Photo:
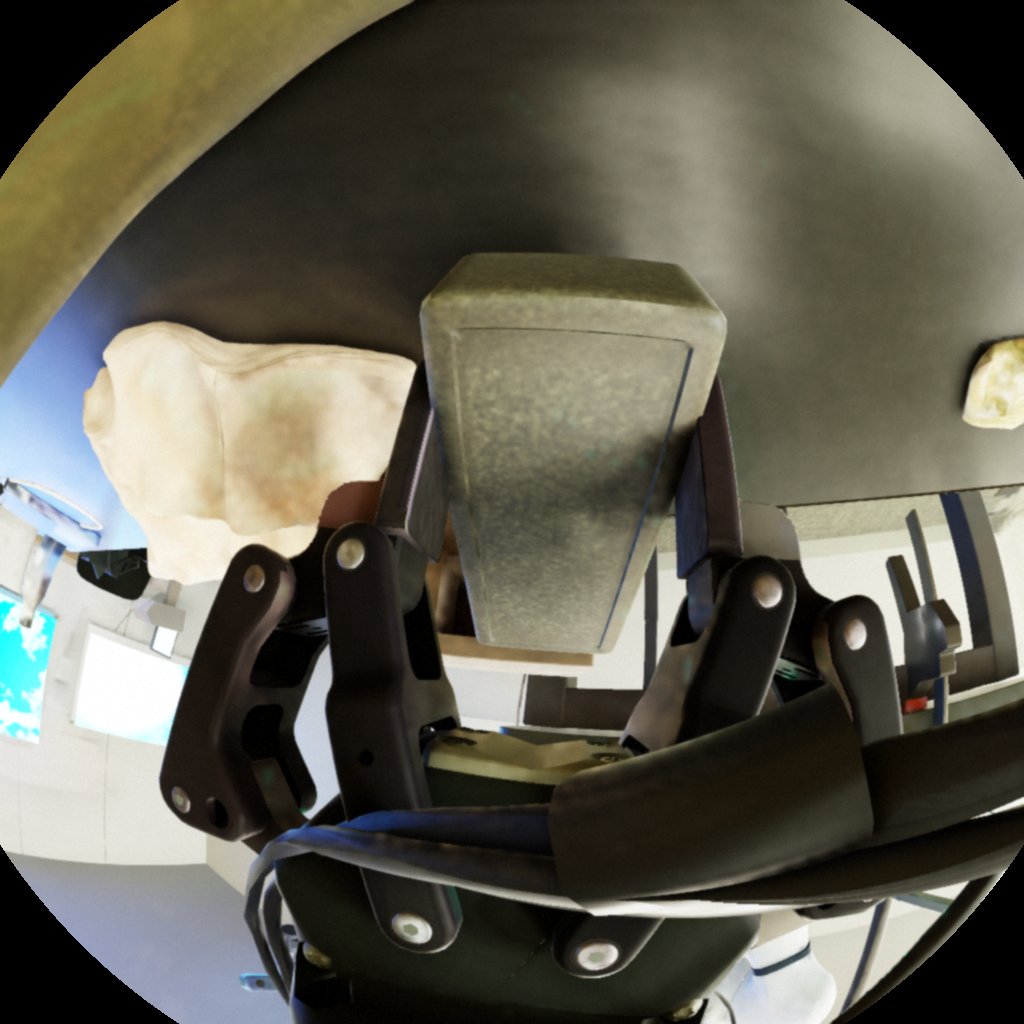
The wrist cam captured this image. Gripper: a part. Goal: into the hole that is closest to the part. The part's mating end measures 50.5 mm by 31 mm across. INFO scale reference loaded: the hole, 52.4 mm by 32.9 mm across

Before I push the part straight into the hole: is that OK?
Not yet. Swing the part's rear end 2° left and 16° down in the image, pivoting on its leading end. Shift the part 16.8 mm left and 8.3 mm up in the image. Then push it straight in.
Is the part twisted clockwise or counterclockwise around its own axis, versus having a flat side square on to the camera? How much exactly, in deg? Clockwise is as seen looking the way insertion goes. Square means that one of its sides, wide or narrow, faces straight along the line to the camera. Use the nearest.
1° counterclockwise
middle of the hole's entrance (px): (502, 598)
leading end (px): (545, 616)
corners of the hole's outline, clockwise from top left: (443, 554), (570, 562), (567, 643), (432, 632)
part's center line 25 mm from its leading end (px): (549, 580)
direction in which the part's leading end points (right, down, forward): [0.02, 0.67, 0.74]
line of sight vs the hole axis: 16°
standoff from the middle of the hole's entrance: 3.3 mm
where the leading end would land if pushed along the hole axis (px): (545, 618)
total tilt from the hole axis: 16°
